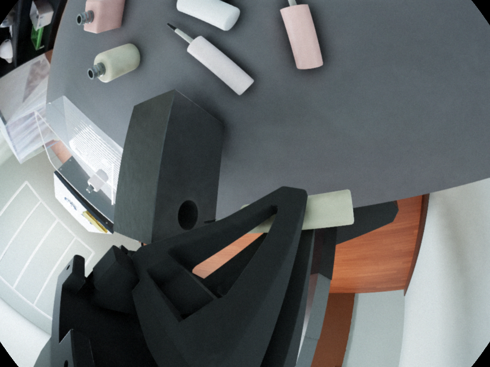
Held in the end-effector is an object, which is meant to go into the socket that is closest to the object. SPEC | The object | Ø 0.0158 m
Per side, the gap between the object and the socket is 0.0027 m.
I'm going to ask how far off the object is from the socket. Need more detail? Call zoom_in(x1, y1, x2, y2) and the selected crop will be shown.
zoom_in(140, 140, 300, 300)
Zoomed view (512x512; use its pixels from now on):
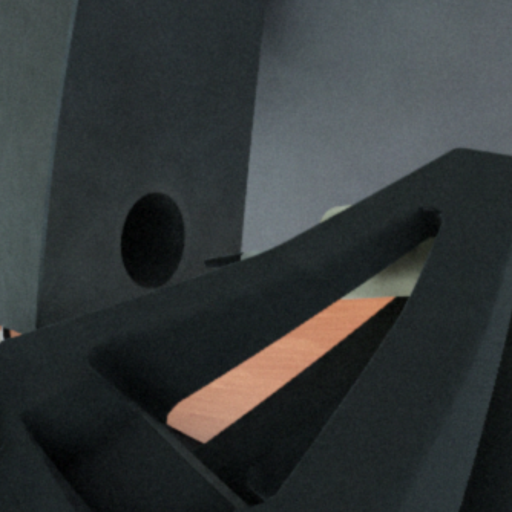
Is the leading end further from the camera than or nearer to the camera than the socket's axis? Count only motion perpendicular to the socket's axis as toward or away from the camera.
Nearer
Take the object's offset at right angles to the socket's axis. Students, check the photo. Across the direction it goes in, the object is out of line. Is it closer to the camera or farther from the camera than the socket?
Closer
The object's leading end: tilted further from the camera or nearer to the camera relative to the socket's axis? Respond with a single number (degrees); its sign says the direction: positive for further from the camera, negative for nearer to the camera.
7
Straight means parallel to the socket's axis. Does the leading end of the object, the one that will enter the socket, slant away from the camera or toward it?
away
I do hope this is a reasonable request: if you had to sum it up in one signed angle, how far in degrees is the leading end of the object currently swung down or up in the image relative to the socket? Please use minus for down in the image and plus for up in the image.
-9°
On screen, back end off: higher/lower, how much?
Higher, 9°
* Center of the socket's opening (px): x=154, y=240
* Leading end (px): x=206, y=263
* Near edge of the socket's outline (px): x=121, y=234
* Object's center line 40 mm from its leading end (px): x=388, y=248
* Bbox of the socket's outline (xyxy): [120, 192, 184, 288]
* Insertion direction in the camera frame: [-0.90, -0.02, 0.43]
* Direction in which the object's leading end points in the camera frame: [-0.85, 0.17, 0.50]
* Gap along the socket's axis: 1.7 cm
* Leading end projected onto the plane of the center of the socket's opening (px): x=141, y=253
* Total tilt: 12 deg
